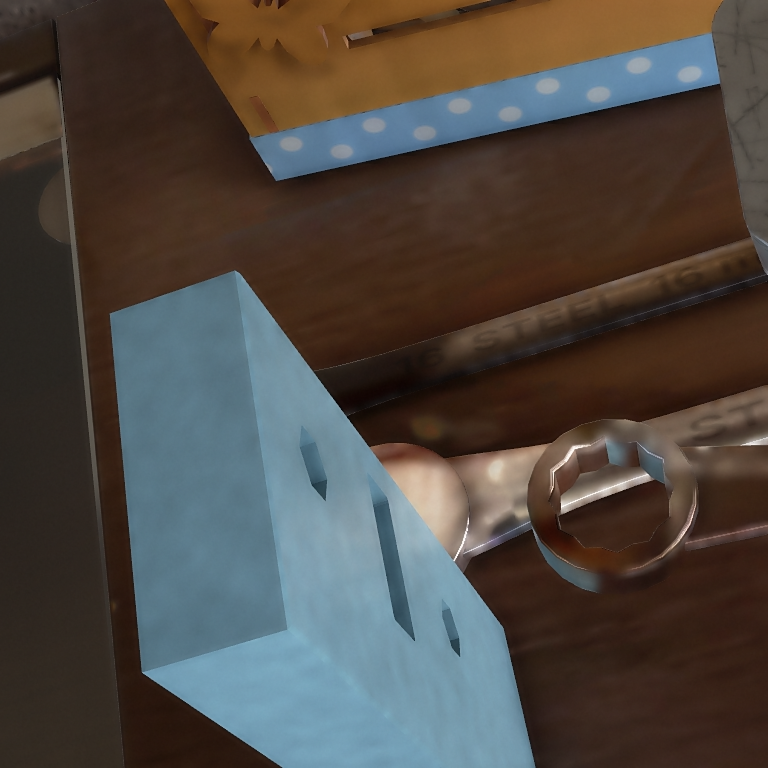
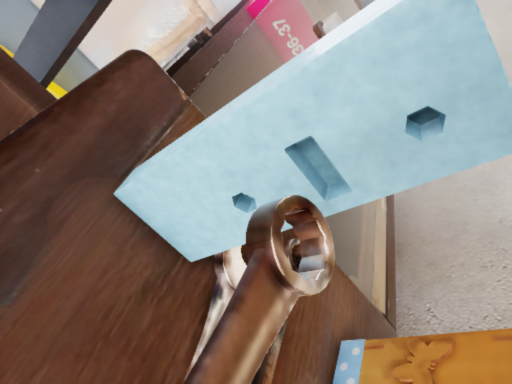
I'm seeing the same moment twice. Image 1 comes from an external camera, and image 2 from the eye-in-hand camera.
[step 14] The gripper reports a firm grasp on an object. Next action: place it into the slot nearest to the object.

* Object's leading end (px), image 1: (529, 515)
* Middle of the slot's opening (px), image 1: (390, 555)
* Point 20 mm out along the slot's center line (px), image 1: (494, 524)
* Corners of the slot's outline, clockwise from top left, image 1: (366, 470), (387, 498), (415, 642), (394, 619)
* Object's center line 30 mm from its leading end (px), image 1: (699, 496)
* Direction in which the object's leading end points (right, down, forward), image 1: [-0.98, 0.13, 0.17]
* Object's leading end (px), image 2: (308, 215)
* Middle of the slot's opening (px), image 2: (318, 170)
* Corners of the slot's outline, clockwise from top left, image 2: (283, 149), (310, 135), (352, 191), (325, 201)
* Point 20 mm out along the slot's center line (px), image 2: (310, 204)
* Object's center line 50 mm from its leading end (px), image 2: (237, 346)
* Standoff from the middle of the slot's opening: 26.8 mm
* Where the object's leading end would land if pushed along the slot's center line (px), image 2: (320, 167)
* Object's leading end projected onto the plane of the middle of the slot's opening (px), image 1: (389, 557)
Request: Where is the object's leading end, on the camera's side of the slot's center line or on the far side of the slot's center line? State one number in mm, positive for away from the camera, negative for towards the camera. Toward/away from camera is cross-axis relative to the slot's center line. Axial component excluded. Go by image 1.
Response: -1.6
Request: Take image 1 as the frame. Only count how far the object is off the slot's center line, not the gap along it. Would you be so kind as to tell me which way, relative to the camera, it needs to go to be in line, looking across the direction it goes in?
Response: Away from the camera
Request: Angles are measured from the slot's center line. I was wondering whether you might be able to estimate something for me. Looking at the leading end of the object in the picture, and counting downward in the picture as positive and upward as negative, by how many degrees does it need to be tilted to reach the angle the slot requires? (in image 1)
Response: +10°
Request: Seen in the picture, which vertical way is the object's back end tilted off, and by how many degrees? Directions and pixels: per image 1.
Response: Down, 10°
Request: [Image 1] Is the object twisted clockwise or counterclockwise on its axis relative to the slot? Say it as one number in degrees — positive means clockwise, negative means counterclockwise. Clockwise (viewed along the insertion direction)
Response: 0
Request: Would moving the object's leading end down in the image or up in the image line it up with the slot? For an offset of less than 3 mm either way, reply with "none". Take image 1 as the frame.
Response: none
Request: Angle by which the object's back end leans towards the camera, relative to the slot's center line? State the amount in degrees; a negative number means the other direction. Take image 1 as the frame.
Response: -1
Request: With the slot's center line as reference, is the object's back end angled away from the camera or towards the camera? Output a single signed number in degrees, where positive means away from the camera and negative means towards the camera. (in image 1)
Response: 1
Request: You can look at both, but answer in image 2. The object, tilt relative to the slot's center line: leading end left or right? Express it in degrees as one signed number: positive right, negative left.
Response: 10
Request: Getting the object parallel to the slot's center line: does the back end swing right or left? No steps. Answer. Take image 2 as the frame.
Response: Right
